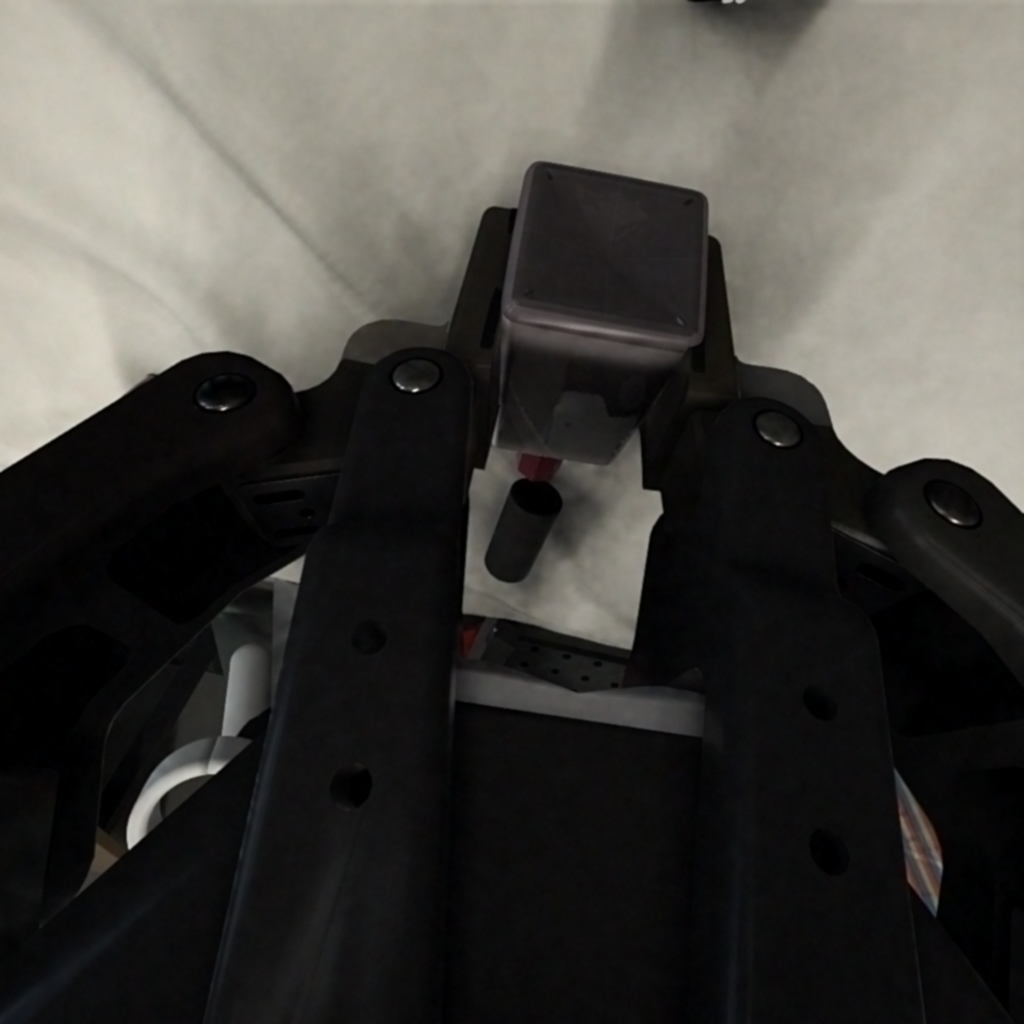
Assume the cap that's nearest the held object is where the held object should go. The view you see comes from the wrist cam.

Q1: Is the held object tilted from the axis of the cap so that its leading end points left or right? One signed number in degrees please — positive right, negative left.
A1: 1

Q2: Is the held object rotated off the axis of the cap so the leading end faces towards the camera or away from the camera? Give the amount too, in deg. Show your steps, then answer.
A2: If it were straight, the held object would be seen about 53° from end-on
It's seen about 23° from end-on
Its rear end leans 53 - 23 = 30° towards the camera, so its leading end points away from the camera
=> away, 30°
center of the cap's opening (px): (536, 496)
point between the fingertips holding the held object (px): (587, 283)
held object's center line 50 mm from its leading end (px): (573, 360)
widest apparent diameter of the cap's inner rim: 47 px
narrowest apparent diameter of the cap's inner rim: 30 px
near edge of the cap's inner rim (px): (530, 510)
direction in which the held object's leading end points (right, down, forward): [-0.08, 0.28, 0.96]
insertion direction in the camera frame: [-0.27, 0.67, 0.69]
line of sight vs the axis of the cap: 49°
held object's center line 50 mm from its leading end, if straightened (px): (609, 288)
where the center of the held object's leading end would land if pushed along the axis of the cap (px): (524, 493)
